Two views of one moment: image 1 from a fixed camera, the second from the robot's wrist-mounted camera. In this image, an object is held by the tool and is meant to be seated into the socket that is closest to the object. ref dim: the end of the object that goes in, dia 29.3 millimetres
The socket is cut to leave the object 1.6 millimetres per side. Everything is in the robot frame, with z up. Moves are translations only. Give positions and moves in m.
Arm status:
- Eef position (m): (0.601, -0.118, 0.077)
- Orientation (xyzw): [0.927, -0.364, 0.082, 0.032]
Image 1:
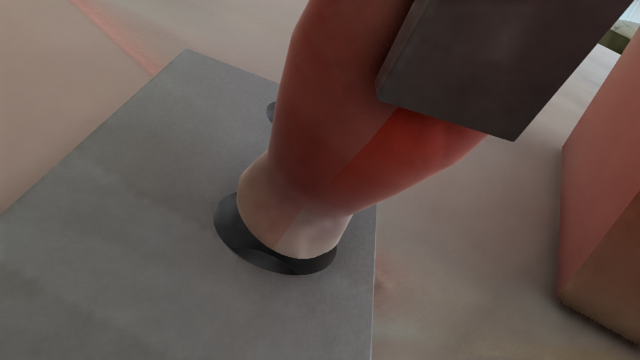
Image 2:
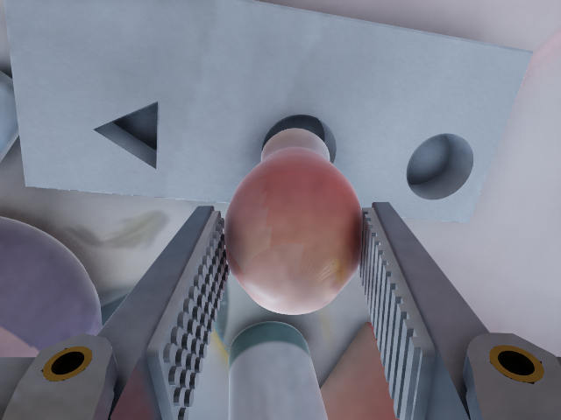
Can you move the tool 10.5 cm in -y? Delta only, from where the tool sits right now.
(0.000, -0.105, 0.000)
